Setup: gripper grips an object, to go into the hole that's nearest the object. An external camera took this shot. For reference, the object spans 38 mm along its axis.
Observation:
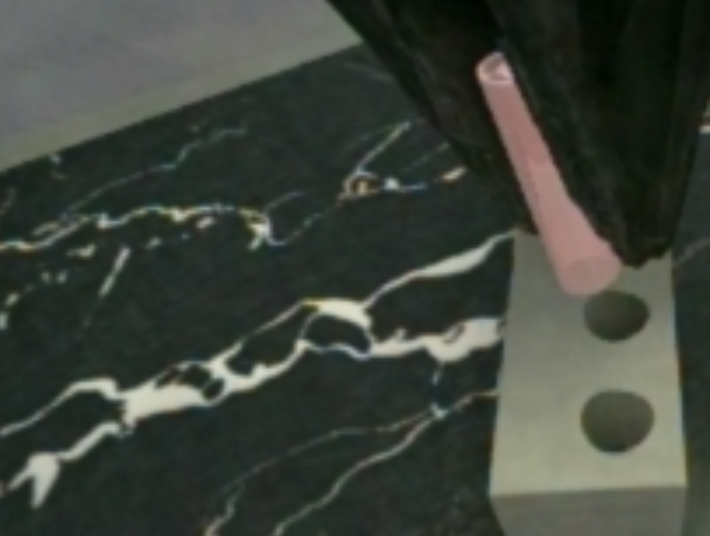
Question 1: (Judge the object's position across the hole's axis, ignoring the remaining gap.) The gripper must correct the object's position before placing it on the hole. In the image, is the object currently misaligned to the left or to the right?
To the left
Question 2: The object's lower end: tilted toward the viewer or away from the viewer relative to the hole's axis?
Toward
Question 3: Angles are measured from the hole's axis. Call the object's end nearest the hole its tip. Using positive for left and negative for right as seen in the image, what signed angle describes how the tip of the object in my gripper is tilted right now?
-10.5°
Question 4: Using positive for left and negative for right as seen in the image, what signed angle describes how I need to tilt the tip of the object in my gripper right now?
10.5°
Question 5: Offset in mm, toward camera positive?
6 mm
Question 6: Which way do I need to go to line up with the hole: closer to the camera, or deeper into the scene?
Deeper into the scene.
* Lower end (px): (589, 273)
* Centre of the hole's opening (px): (615, 314)
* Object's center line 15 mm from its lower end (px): (566, 204)
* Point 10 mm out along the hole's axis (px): (614, 283)
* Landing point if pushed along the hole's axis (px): (595, 338)
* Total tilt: 13.8°
